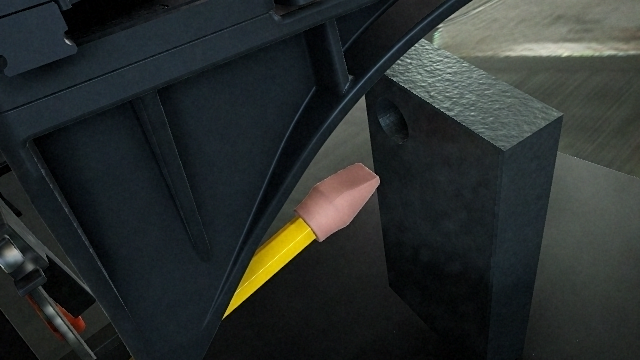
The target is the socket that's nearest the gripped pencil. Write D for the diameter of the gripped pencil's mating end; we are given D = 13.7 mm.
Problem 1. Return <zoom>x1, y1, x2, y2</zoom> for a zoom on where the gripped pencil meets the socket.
<zoom>220, 0, 520, 300</zoom>
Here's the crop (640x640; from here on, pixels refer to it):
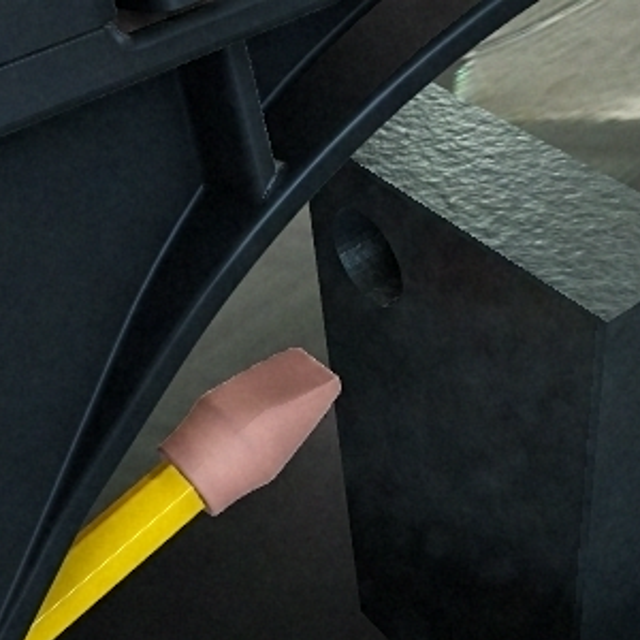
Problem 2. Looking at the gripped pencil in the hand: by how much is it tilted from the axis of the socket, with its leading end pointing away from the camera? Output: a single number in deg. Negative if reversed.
-7
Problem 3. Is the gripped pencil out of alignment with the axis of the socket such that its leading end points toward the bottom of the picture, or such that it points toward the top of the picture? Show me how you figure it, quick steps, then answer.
Leading end at x=321, y=365
30 mm back along its center line: x=143, y=519
If it were straight, that would be at x=122, y=482
The difference has a component of 44.0 px toward the bottom of the picture
At about 8.21 px/mm, that's 44.0 / 8.21 = 5.4 mm
Its tail end leans asin(5.4 / 30) = 10° that way, so its leading end points toward the top of the picture
Final answer: up
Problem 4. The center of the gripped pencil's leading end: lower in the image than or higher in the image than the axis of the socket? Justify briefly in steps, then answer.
Leading end at x=321, y=365, socket at x=366, y=257
Gap along the axis ≈ 13.5 mm
Pushed straight in, it lands at x=403, y=316
Its miss has a component of 69.2 px toward the bottom of the picture
Scale that way ≈ 7.6 px/mm
Offset = 69.2 / 7.6 = 9.1 mm
Final answer: lower
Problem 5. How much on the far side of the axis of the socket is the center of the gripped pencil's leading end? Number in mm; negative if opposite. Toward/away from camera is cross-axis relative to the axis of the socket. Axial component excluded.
-0.7
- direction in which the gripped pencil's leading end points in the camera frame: [0.75, -0.64, 0.19]
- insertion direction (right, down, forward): [0.83, -0.47, 0.30]
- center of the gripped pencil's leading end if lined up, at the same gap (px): x=283, y=304
